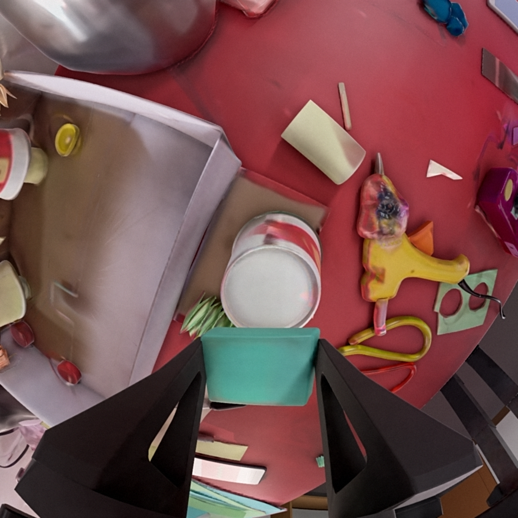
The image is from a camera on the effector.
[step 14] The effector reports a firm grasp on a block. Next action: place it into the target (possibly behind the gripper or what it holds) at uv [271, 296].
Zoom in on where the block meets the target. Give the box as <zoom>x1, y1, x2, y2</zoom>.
<zoom>160, 200, 430, 470</zoom>
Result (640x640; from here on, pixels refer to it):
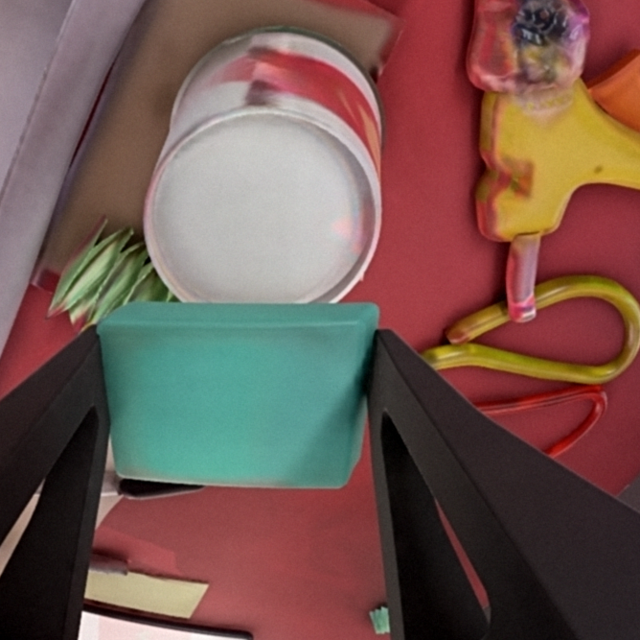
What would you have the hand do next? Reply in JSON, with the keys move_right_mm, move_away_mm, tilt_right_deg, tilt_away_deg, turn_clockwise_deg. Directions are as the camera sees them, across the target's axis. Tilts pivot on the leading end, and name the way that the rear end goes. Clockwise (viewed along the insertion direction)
{"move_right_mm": 2.5, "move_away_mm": -21.0, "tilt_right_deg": 0, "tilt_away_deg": 2, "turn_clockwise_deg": 0}
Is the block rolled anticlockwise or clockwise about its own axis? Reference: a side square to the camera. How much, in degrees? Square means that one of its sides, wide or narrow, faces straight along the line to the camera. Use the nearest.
anticlockwise, 1 deg
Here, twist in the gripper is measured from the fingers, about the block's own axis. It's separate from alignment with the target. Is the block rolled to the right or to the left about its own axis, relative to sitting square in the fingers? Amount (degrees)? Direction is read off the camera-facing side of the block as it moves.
left, 1 deg
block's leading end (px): (249, 391)
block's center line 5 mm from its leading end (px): (248, 407)
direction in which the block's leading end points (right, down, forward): [0.03, -0.25, 0.97]
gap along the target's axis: 29.9 mm
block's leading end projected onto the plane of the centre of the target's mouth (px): (251, 309)
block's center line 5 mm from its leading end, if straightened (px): (248, 408)
